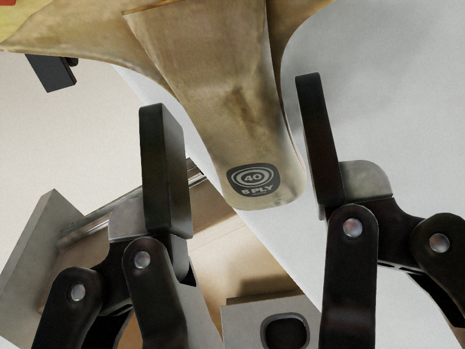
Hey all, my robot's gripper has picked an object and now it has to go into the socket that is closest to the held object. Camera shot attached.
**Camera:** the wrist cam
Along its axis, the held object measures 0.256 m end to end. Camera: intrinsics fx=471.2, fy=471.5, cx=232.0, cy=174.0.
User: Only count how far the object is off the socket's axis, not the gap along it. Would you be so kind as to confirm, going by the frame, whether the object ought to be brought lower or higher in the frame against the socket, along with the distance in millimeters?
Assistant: Lower, 25 mm
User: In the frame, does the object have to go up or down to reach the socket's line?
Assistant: It has to go down in the frame.
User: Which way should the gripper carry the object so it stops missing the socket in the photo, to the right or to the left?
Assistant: It should carry it to the left.
